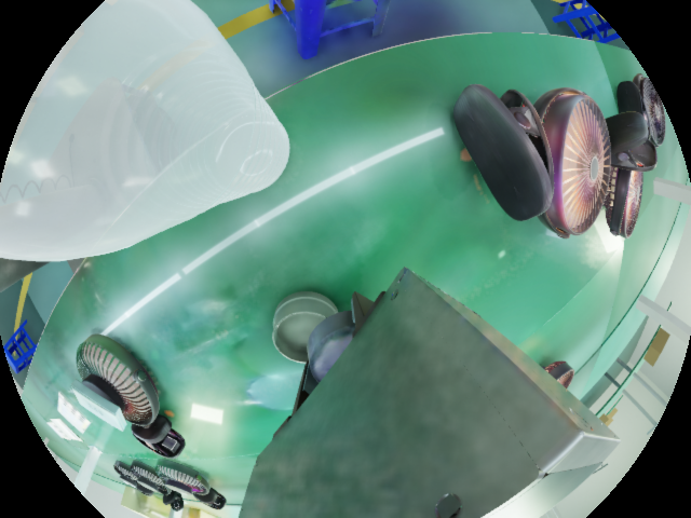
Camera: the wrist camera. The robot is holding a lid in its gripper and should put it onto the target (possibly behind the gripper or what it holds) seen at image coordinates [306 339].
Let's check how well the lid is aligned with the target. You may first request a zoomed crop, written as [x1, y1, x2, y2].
[220, 160, 490, 430]
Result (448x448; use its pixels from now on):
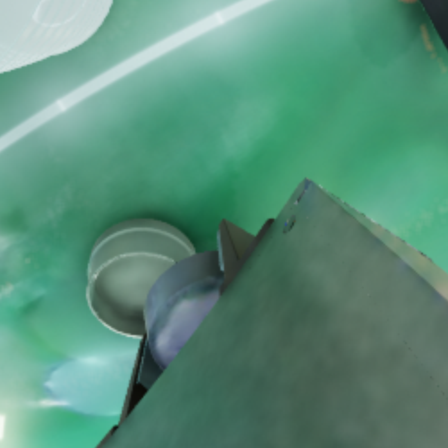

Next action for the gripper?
Tilt the lid's tail end 6° left, pivoting on its leading end. Shift the lid 32.8 mm left and 8.7 mm away from the camera. Then guide it straight on.

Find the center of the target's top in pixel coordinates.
(142, 298)

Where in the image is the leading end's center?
(212, 307)

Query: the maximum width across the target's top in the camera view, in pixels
113 px

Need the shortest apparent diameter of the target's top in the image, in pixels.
87 px

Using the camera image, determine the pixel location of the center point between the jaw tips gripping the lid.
(207, 299)

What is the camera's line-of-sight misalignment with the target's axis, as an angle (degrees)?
39°

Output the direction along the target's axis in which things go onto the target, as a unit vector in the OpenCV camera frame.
[-0.12, -0.34, 0.93]

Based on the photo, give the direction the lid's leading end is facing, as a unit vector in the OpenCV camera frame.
[-0.23, -0.31, 0.92]

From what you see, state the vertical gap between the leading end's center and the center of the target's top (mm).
22.4 mm

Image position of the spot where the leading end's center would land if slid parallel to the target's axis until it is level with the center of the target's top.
(206, 279)
